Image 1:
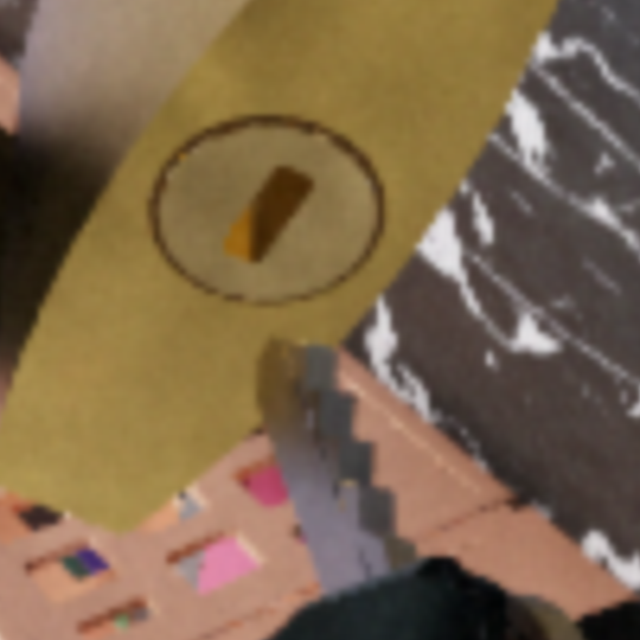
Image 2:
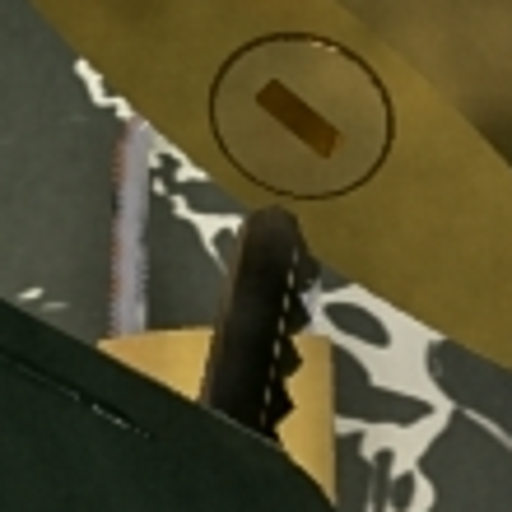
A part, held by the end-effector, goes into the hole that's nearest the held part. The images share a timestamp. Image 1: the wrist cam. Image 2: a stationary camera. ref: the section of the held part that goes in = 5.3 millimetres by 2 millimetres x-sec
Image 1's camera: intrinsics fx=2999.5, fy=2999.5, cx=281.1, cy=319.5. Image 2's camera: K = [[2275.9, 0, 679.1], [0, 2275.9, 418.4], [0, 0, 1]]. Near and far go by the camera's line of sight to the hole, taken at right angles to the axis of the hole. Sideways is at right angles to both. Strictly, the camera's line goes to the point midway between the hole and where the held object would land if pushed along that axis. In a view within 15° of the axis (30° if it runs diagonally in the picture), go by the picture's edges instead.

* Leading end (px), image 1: [278, 352]
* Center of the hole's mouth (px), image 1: [267, 215]
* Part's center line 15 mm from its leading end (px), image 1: [353, 550]
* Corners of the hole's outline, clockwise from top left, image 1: [277, 161], [319, 180], [258, 267], [217, 249]
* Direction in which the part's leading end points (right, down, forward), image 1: [-0.22, -0.56, 0.80]
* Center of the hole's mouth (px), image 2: [300, 119]
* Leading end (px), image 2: [275, 214]
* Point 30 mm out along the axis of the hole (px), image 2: [206, 385]
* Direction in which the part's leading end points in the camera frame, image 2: [0.02, -0.74, 0.68]
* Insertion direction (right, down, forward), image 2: [0.03, -0.58, 0.82]
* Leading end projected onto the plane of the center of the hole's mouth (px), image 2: [307, 125]
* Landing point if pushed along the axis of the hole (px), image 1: [273, 207]

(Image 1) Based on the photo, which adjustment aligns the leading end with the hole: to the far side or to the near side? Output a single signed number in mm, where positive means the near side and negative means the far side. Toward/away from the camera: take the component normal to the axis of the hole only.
-0.5

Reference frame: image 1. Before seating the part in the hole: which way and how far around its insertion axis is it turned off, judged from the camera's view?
counterclockwise 9.7°

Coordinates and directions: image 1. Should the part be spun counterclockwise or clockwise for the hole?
Clockwise

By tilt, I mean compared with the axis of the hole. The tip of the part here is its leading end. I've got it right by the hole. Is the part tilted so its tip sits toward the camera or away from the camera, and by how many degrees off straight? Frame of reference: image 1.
Tip away from the camera, 3.8°

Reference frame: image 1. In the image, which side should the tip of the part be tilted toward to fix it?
Right

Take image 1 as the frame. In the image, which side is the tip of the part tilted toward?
Left

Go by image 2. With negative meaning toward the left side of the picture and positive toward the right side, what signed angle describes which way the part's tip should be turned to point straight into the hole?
+5.3°
